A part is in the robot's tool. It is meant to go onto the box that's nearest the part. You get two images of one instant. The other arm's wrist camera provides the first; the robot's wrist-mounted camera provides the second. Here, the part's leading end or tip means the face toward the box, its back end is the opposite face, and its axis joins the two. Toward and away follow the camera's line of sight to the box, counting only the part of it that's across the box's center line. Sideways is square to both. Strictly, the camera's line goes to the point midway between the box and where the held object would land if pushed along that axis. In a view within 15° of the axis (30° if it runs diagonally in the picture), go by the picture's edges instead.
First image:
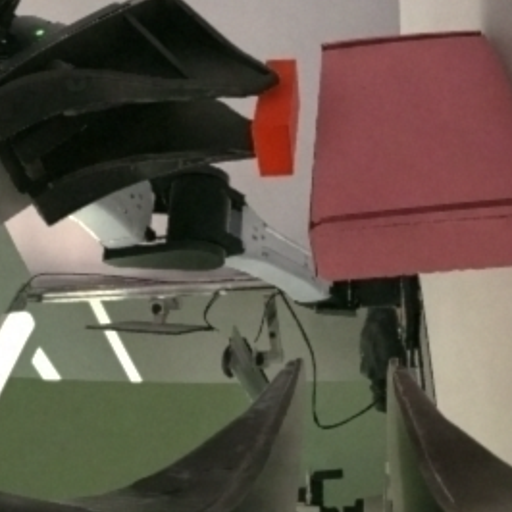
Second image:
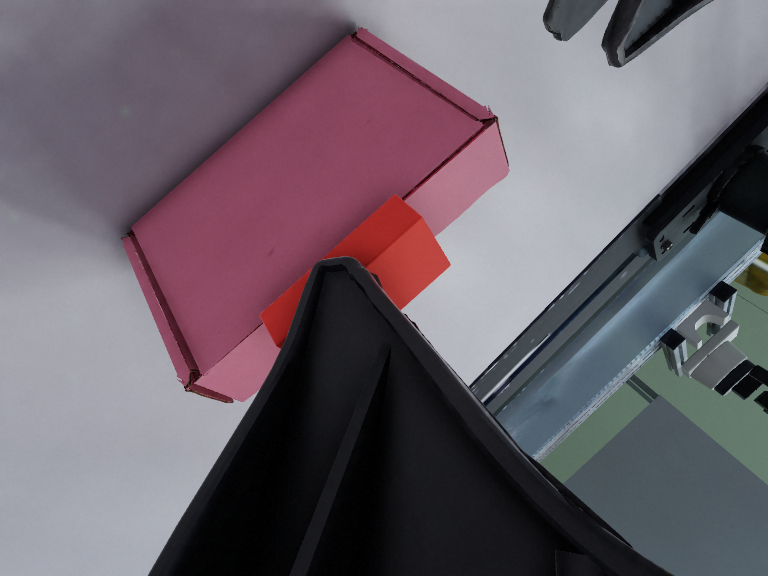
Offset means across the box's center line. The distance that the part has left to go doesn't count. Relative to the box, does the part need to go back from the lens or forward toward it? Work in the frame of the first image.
Back from the lens, 4 mm.

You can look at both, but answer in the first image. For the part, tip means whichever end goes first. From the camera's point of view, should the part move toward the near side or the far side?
Toward the far side.

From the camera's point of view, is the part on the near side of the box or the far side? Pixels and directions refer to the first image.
The near side.

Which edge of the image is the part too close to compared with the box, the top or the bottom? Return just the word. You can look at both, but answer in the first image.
top

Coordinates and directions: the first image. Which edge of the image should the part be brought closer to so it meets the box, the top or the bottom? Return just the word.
bottom

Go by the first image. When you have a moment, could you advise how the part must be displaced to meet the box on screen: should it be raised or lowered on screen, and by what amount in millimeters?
Lowered, 12 mm

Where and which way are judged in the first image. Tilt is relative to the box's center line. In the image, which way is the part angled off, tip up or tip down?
Tip down

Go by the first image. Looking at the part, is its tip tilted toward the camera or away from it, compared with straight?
away

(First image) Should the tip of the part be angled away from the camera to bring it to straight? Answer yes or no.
no
